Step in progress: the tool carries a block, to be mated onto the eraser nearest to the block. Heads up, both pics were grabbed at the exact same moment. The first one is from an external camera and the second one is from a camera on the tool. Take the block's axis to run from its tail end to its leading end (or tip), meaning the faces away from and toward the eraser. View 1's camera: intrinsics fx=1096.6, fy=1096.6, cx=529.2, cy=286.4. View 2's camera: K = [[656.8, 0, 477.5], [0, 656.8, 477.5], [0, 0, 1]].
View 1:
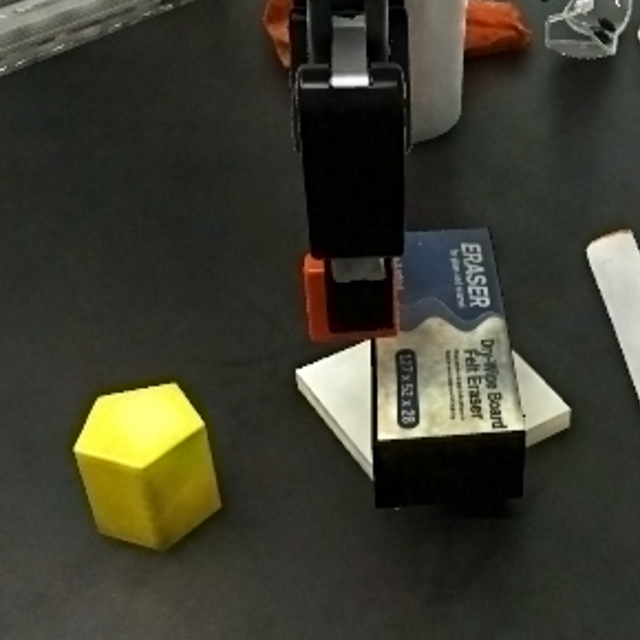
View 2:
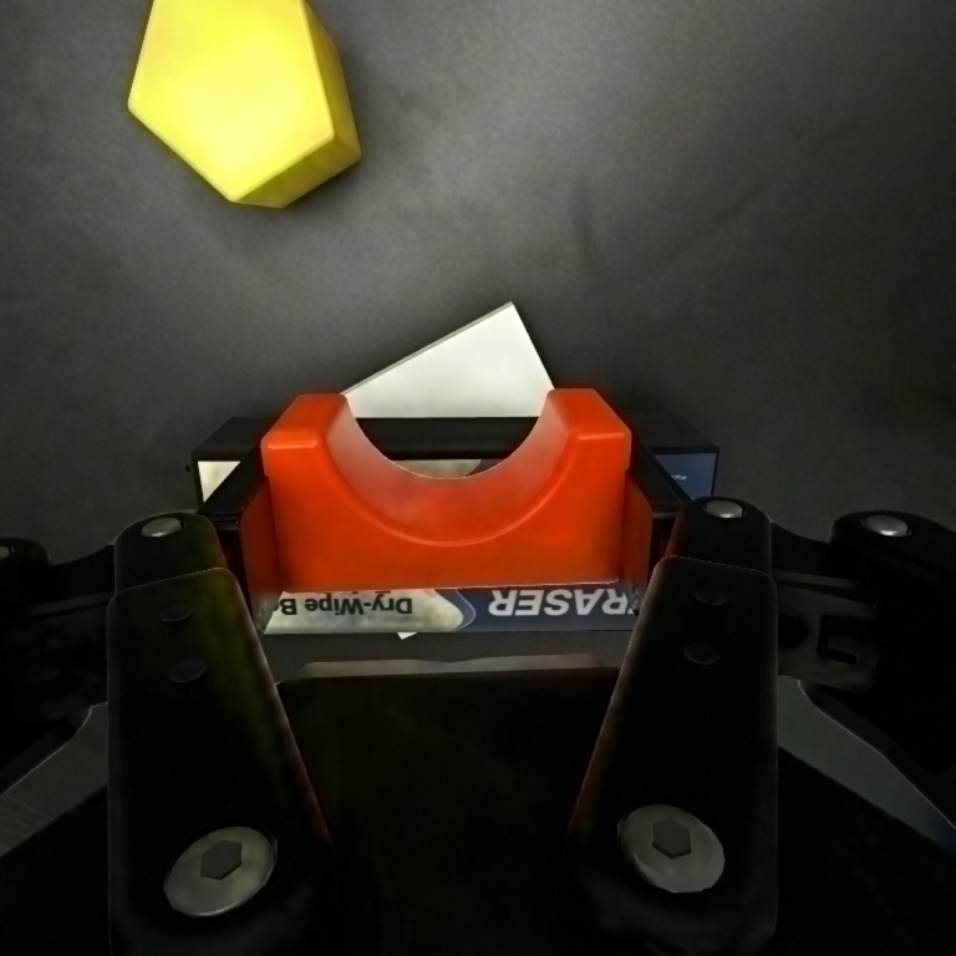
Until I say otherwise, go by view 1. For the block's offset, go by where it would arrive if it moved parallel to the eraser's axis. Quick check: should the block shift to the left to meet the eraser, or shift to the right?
It should shift to the right.

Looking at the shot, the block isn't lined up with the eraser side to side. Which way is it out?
Left

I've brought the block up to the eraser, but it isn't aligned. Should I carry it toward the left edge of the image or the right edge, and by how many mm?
The right edge, 30.0 mm

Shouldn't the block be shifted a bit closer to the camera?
No
